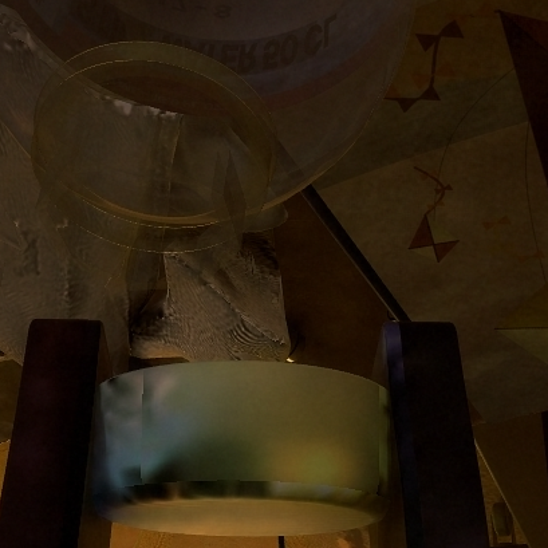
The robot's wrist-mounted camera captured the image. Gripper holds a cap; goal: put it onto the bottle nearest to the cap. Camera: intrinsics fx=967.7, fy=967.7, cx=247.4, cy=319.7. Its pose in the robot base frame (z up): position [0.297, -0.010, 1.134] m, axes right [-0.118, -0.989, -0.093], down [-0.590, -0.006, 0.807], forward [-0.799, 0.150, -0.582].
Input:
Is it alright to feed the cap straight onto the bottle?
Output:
Not yet. Tilt the cap's tail end 6.8° left and 15.6° toward the camera, pivoting on its leading end. Shift the cap 14 mm left and 6 mm away from the camera. Then guide it straight on.
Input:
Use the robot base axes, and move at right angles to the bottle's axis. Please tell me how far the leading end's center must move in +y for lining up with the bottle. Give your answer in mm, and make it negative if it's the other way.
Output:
15
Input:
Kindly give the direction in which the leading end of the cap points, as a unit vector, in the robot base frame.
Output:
[0.29, 0.04, -0.96]
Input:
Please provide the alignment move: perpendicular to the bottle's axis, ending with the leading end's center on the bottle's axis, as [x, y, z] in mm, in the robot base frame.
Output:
[-2.7, 14.8, 0.0]
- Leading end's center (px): [242, 403]
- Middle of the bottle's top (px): [139, 229]
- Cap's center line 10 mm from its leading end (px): [240, 508]
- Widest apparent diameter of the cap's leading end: 306 px
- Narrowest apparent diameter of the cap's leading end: 78 px
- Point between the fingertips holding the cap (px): [241, 377]
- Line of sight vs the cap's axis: 75.5°
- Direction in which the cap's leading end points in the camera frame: [0.01, -0.94, 0.33]
